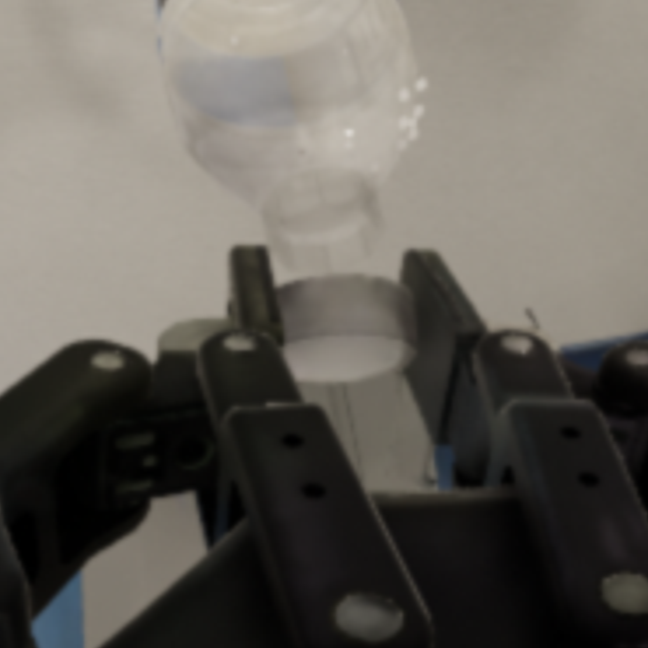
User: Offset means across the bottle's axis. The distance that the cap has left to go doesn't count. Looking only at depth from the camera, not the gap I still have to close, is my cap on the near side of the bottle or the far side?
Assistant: It's on the near side.
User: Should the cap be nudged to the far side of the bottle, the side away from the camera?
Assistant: Yes
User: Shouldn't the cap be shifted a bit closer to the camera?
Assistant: No
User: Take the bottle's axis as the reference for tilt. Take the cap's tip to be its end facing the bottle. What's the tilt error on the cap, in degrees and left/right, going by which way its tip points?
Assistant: 8° right
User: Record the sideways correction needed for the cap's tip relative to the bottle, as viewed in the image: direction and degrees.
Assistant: Left, 8°
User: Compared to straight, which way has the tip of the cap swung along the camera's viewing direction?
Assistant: Toward the camera
